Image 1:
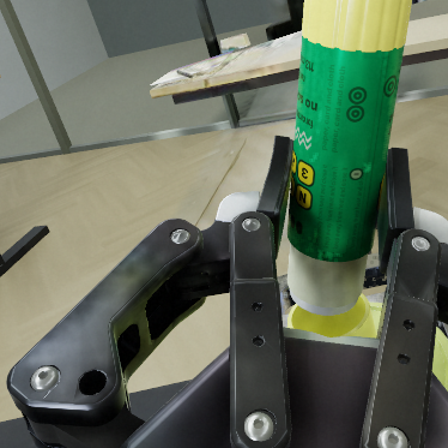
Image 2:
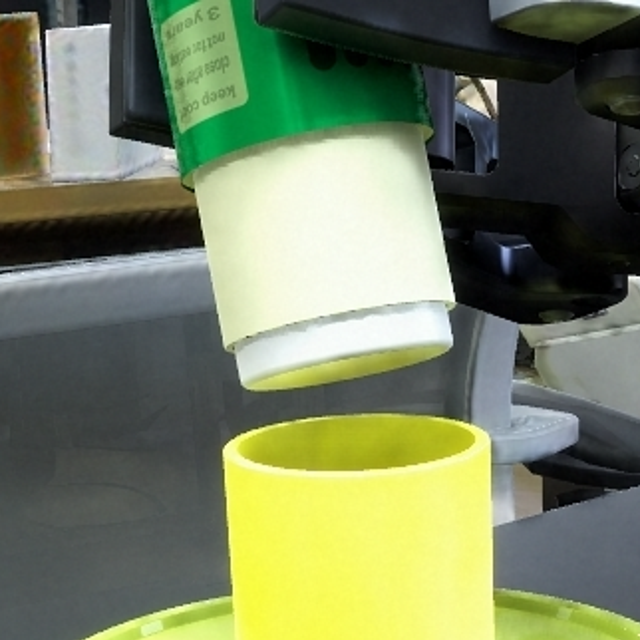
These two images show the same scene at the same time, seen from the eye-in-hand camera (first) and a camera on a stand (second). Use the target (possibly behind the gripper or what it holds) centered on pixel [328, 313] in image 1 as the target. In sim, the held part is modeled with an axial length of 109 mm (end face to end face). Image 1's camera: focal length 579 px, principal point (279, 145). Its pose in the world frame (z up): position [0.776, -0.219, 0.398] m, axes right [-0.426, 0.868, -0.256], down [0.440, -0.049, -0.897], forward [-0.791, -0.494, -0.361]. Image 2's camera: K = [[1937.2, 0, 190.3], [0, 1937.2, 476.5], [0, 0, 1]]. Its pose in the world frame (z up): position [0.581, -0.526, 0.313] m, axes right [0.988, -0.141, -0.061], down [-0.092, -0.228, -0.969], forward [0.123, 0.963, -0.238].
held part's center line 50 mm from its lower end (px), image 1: (337, 170)
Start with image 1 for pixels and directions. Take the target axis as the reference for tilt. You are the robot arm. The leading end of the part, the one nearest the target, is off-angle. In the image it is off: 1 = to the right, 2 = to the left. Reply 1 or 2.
2
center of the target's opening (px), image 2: (356, 442)
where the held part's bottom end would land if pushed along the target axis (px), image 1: (329, 312)
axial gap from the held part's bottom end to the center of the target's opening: 8.7 mm
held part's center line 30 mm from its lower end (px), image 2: (299, 117)
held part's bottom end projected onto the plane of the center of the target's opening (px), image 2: (350, 442)
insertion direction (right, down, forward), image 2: [0.06, 0.97, 0.24]
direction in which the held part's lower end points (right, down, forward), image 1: [-0.06, 0.90, 0.43]
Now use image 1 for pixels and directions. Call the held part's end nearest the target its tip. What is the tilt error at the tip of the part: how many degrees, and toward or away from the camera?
6° away from the camera
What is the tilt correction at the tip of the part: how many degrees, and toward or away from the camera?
6° toward the camera
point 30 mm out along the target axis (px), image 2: (345, 183)
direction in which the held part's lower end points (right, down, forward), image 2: [0.18, 0.98, -0.06]
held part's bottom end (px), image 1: (323, 292)
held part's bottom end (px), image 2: (347, 369)
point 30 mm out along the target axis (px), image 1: (308, 244)
